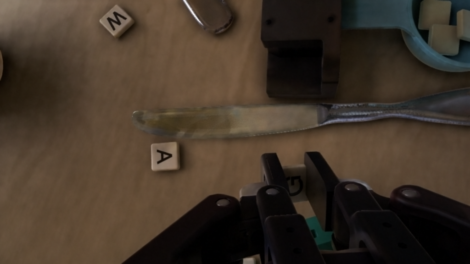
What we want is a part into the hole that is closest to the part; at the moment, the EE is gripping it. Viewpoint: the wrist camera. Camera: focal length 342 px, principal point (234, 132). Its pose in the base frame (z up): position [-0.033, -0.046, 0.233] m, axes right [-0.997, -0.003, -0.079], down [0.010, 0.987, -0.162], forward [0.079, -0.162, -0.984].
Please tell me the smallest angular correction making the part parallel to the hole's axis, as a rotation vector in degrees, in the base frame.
[-5, 5, 12]
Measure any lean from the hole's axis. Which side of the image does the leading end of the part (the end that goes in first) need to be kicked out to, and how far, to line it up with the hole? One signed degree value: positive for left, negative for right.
-13°
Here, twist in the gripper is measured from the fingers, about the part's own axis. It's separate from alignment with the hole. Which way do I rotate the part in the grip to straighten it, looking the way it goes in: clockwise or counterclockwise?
clockwise
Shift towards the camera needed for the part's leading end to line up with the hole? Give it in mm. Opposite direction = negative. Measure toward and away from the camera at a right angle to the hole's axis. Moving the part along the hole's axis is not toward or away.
-0.4
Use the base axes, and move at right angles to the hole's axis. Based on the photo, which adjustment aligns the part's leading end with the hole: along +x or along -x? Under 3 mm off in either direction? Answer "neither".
neither
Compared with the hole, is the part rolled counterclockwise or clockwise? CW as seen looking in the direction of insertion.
Counterclockwise
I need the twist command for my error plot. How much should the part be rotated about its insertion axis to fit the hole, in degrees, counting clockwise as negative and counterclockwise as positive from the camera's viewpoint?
-5°
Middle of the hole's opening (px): (297, 238)
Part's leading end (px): (290, 201)
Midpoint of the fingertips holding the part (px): (289, 170)
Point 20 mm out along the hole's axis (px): (288, 206)
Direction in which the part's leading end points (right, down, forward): [0.06, 0.97, 0.24]
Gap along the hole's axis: 22.3 mm
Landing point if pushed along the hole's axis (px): (301, 238)
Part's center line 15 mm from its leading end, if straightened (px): (283, 175)
